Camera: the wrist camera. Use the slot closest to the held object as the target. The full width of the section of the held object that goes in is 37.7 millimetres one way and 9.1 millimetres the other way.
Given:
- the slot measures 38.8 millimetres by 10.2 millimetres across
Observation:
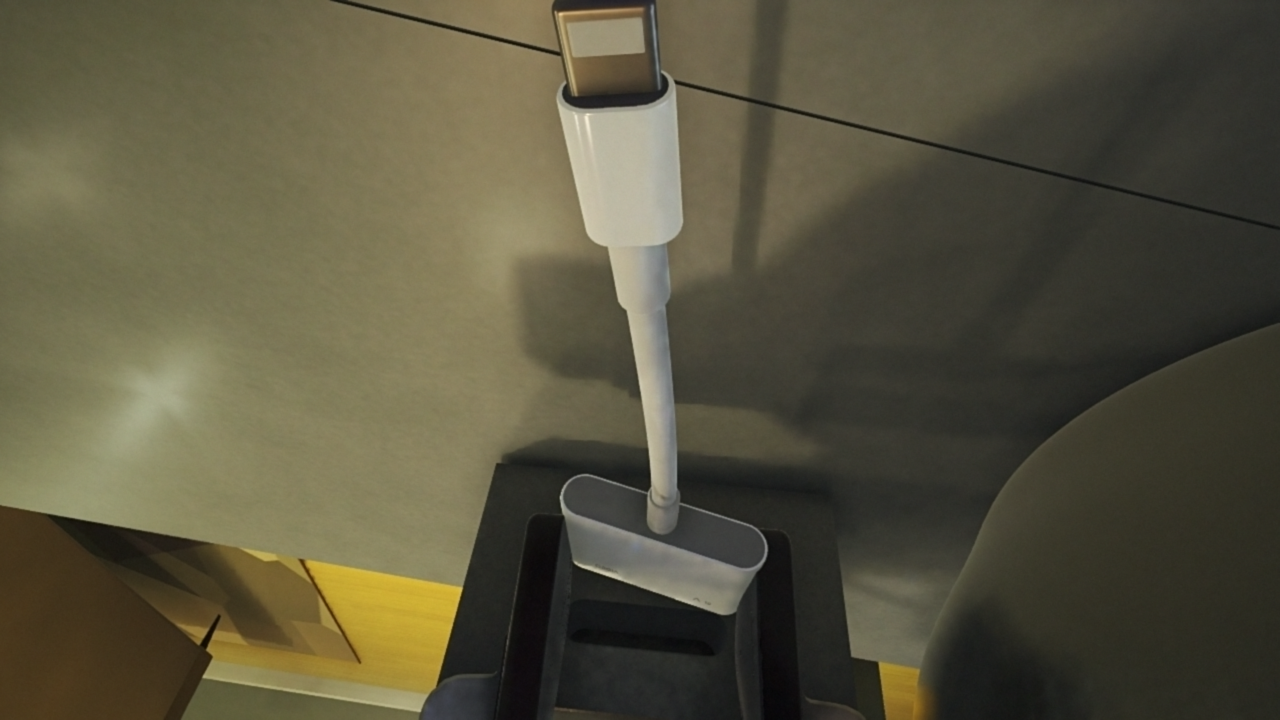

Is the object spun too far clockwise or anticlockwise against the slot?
clockwise
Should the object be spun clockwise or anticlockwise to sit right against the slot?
anticlockwise
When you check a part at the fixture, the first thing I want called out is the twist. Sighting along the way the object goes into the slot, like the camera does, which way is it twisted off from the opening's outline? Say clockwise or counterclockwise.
clockwise
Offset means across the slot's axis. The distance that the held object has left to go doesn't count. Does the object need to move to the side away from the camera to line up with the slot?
No
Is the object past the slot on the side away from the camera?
Yes
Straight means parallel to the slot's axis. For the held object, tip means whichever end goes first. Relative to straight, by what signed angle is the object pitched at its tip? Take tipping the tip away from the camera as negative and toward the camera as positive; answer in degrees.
-3°
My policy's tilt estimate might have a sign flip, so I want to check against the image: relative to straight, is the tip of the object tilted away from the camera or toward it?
The tip is tilted away from the camera.
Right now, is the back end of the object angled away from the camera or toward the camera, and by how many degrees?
Toward the camera, 3 degrees
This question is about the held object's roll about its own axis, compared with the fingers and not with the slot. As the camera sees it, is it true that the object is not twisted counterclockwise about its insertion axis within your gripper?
Yes
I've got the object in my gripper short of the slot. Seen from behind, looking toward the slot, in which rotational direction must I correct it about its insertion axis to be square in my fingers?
Counter-clockwise
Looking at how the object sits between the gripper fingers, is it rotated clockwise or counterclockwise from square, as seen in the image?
Clockwise
